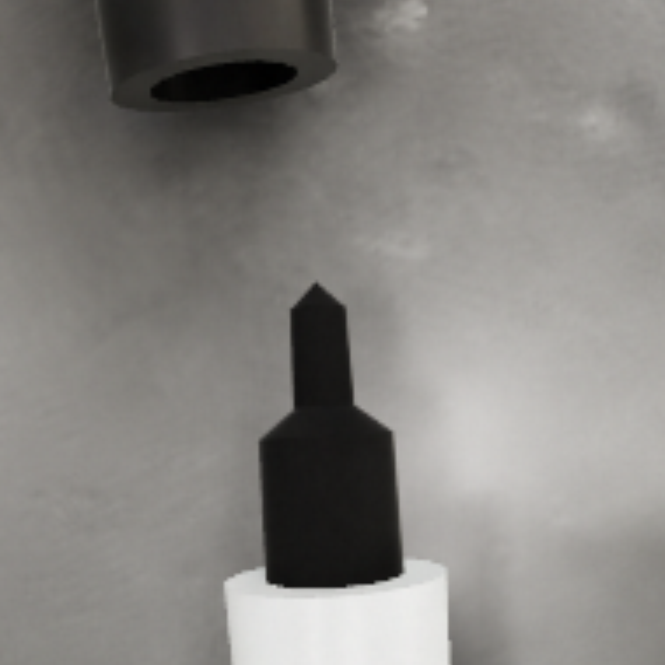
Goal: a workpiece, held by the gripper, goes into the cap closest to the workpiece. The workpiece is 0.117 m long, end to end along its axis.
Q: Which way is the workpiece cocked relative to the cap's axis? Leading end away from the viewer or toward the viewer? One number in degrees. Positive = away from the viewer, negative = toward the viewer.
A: +10
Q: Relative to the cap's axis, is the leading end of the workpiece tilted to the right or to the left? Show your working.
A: Leading end at (316, 281)
20 mm back along its center line: (334, 561)
If it were straight, that would be at (352, 548)
The difference has a component of 21.0 px to the left
At about 13.62 px/mm, that's 21.0 / 13.62 = 1.5 mm
Its rear end leans asin(1.5 / 20) = 4° that way, so its leading end points to the right
Answer: Right
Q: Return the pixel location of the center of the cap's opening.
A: (223, 82)
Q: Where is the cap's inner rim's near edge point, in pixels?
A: (218, 63)
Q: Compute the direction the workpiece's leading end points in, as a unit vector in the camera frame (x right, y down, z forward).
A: [-0.06, -0.99, -0.08]
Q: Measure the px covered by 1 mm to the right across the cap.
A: 14.2
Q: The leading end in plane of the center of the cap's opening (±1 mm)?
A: No
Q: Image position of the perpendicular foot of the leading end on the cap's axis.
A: (252, 290)
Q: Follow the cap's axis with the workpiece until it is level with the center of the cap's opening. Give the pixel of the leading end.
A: (288, 75)
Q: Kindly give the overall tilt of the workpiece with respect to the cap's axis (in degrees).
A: 11°
